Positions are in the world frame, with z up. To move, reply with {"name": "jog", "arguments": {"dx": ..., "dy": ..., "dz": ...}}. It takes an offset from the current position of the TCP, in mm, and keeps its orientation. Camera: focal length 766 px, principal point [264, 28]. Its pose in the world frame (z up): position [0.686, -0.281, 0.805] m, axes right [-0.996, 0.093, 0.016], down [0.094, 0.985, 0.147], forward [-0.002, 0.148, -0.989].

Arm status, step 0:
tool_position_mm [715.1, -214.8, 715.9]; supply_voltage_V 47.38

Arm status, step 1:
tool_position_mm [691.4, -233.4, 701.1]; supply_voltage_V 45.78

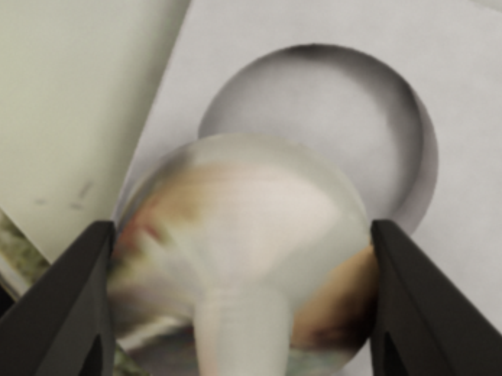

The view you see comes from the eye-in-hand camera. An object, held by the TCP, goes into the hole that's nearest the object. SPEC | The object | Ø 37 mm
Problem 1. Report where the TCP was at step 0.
[715.1, -214.8, 715.9]
